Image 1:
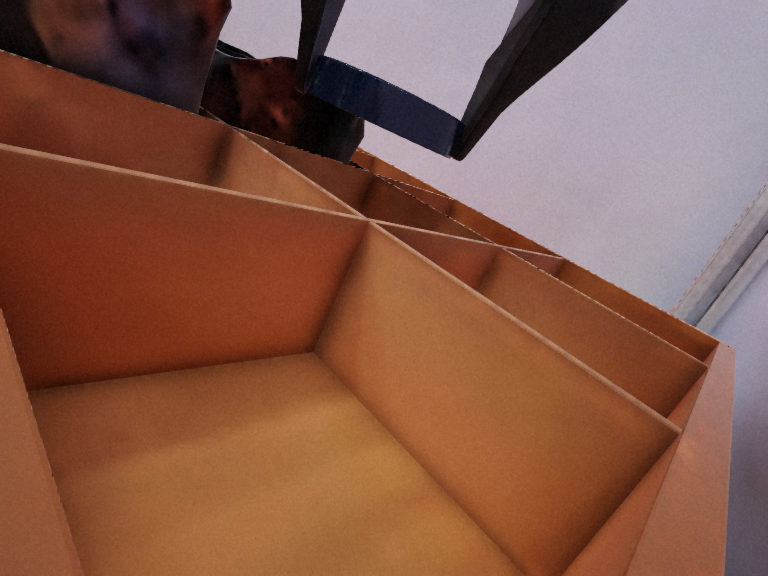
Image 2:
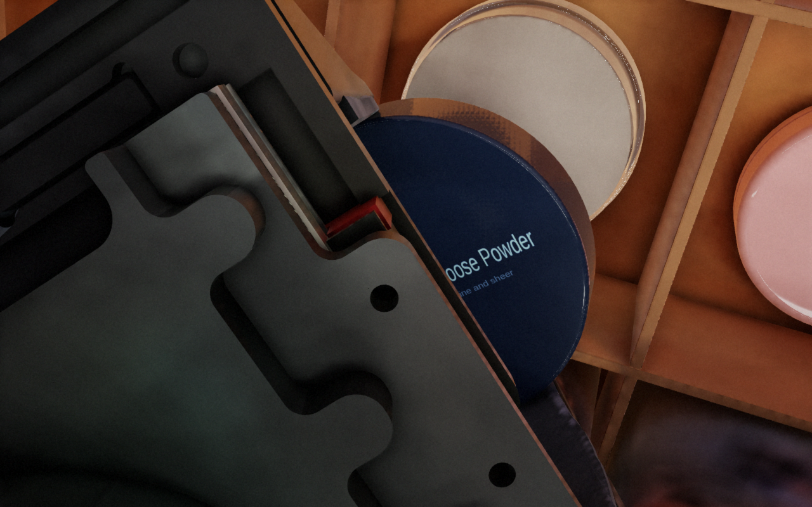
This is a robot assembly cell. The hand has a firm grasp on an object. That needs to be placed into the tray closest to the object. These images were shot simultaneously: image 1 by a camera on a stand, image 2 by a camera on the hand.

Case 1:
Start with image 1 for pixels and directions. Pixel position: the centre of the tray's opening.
[372, 188]

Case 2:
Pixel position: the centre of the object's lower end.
[380, 126]

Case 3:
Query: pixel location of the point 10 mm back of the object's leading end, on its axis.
[389, 102]

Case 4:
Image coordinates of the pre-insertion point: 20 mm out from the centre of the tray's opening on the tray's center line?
[393, 140]

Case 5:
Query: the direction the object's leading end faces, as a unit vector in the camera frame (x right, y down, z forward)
[-0.40, 0.86, 0.33]

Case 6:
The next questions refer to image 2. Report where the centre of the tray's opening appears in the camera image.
[497, 159]

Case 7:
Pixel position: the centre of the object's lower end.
[434, 253]

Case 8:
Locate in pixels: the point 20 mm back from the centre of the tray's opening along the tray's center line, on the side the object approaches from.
[478, 189]

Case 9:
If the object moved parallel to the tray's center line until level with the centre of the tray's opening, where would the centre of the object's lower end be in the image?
[460, 213]

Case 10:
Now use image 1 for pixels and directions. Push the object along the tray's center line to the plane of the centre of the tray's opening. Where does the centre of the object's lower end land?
[358, 177]

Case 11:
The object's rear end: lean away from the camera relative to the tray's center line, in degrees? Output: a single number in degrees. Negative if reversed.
0

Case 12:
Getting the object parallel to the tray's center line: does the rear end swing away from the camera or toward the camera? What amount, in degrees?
0°

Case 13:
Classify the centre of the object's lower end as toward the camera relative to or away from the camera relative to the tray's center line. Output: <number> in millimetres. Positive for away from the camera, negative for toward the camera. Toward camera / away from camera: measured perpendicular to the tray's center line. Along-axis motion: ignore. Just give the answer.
14.2

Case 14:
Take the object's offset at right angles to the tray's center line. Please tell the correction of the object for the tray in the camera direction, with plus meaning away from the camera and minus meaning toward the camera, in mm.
-14.2 mm

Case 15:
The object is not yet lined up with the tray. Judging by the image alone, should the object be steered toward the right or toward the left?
Toward the right

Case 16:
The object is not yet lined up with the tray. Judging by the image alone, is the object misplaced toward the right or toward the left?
Toward the left
